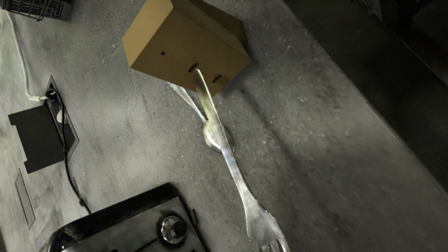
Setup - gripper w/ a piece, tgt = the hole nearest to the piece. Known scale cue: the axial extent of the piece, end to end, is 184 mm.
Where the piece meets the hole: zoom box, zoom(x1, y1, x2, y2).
zoom(150, 10, 250, 110)
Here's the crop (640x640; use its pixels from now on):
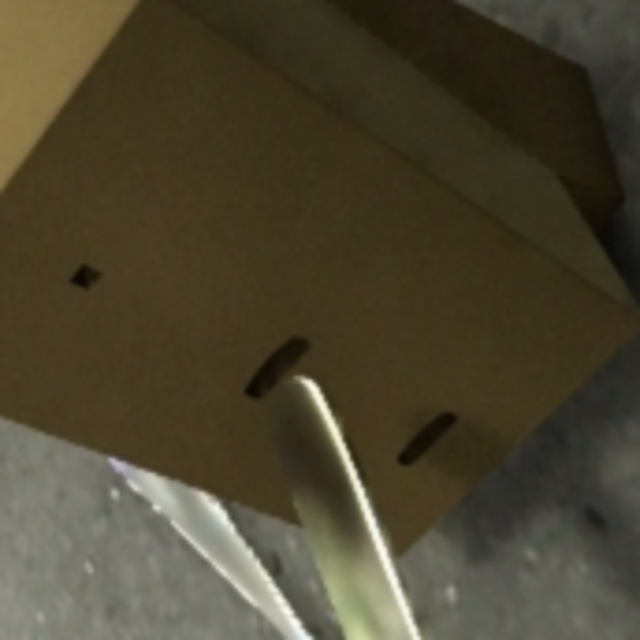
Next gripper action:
Tilt the piece's rear end 7 degrees further from the camera, pivoting on its leading end. Move the piece 11 mm further from the camera. Then push it straight in.
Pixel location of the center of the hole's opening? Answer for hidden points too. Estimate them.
(275, 367)
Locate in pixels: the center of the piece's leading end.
(284, 389)
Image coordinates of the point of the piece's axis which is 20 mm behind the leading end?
(323, 480)
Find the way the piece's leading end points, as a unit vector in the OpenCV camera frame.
[-0.33, -0.74, 0.58]
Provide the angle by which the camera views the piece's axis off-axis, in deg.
39 degrees
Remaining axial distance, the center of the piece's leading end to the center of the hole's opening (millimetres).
15 mm
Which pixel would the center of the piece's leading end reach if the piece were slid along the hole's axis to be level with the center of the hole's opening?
(252, 316)
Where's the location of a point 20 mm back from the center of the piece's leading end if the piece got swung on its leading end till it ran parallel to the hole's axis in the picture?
(329, 492)
